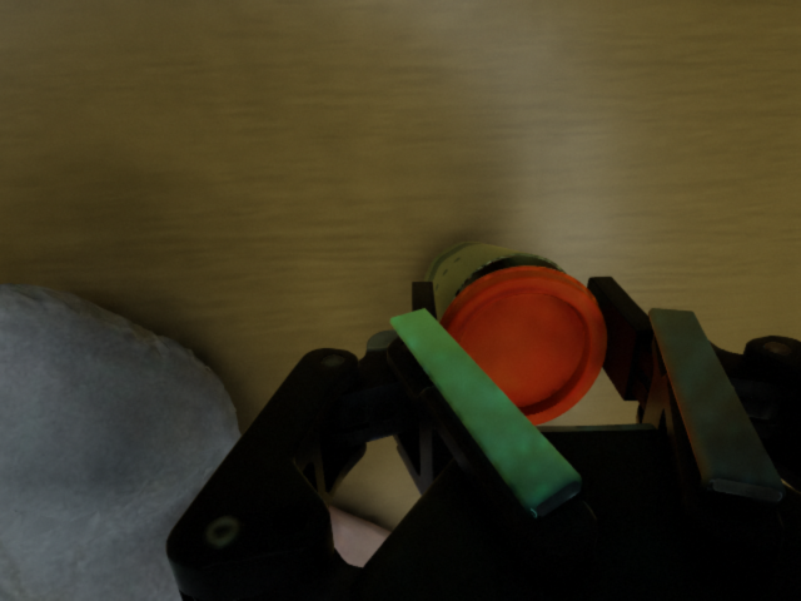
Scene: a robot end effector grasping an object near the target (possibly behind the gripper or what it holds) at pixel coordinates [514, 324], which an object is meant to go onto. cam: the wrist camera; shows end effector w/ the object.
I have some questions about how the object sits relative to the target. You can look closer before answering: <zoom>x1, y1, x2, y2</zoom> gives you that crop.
<zoom>330, 200, 620, 490</zoom>
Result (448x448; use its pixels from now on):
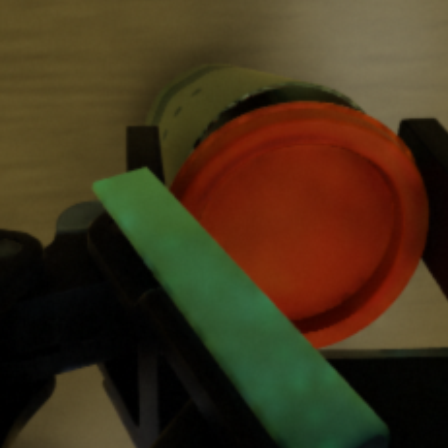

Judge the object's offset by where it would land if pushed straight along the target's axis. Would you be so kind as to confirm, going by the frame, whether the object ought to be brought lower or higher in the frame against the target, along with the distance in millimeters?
Higher, 4.4 mm

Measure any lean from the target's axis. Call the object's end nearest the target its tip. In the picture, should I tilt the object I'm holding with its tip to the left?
Yes

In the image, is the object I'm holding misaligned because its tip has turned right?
Yes

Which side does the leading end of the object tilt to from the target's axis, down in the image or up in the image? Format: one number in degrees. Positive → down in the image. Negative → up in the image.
-7

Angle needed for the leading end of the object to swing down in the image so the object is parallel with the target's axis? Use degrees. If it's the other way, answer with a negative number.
+7

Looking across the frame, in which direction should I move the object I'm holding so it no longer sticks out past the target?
To the right.

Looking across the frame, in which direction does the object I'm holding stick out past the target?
To the left.

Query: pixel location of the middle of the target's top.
[284, 191]

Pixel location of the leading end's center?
[291, 226]

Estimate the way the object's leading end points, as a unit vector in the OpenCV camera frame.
[-0.02, -0.37, 0.93]

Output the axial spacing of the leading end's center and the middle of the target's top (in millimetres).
9.0

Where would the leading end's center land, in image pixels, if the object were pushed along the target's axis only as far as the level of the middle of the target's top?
[276, 212]

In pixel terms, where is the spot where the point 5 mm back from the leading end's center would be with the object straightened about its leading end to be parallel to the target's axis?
[299, 235]
